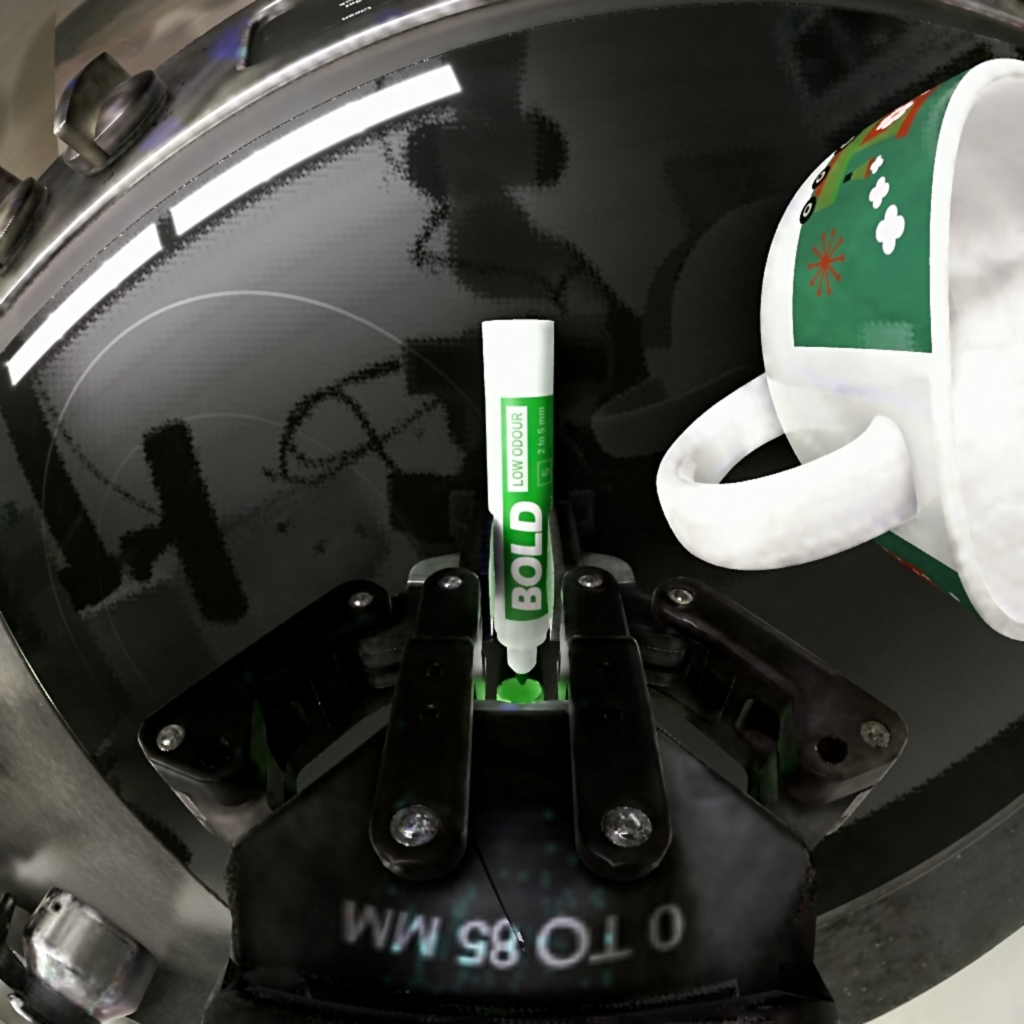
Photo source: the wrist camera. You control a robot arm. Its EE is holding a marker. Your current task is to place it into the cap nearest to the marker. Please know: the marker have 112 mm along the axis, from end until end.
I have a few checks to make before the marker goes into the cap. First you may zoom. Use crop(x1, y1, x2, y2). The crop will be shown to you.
crop(450, 600, 580, 730)
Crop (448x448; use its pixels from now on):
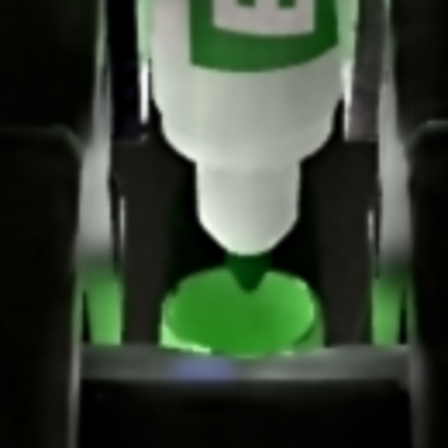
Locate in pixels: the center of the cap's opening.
[241, 310]
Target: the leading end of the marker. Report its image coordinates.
[248, 287]
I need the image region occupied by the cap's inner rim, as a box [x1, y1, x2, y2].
[169, 268, 313, 354]
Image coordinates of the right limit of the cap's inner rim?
[314, 310]
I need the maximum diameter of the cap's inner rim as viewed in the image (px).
145
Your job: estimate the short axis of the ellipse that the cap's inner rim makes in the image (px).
86
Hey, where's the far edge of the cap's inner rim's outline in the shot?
[242, 268]
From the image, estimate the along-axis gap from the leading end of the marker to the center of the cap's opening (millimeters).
0.8
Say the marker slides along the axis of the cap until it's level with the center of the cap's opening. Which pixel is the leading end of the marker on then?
[248, 294]
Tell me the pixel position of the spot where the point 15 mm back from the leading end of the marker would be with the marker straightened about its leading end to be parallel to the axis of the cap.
[248, 158]
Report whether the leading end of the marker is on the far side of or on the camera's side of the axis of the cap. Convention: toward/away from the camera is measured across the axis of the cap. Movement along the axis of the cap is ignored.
Far side
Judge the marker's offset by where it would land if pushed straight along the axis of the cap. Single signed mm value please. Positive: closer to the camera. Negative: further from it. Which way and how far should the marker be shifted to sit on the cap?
2.6
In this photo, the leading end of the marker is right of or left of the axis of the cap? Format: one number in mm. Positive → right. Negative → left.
0.6
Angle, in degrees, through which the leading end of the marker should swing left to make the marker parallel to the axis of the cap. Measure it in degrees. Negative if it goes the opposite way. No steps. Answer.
0
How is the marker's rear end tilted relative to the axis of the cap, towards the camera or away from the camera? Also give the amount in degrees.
2° towards
